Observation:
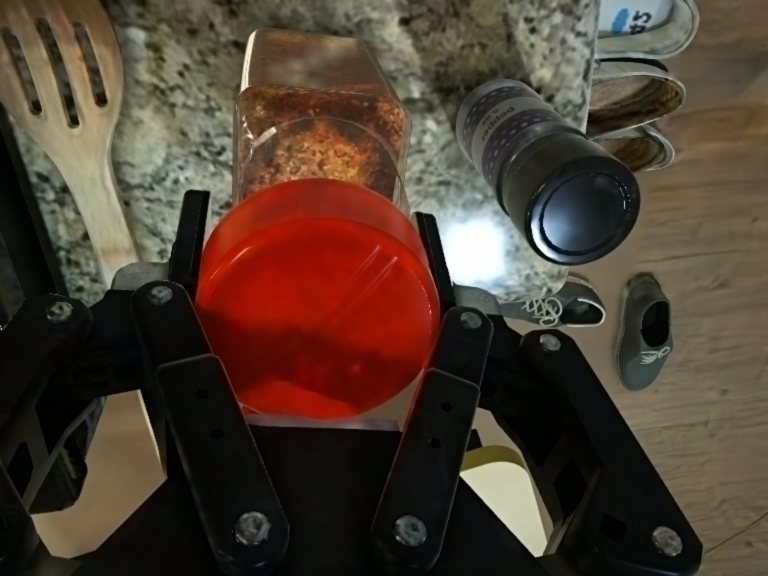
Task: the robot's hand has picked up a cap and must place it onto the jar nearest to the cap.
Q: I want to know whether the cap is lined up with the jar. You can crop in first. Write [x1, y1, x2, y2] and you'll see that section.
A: [170, 50, 590, 470]
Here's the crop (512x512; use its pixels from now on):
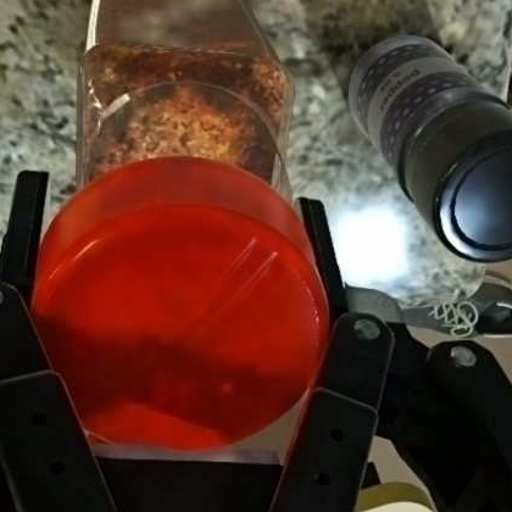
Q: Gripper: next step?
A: Shift the cap 4 mm to the right. Then push it straight on.
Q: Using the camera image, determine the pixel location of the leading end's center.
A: (177, 283)
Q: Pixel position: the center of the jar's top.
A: (189, 215)
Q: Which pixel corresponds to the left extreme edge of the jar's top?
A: (81, 225)
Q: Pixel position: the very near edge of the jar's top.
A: (179, 111)
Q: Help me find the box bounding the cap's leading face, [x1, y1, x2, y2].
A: [35, 154, 312, 392]
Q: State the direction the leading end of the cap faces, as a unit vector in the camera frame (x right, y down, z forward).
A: [-0.13, -0.53, 0.84]
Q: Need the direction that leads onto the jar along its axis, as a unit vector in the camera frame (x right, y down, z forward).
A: [-0.13, -0.51, 0.85]
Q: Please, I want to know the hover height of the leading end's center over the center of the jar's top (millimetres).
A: 32 mm
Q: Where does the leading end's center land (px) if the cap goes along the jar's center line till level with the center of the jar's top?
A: (172, 217)
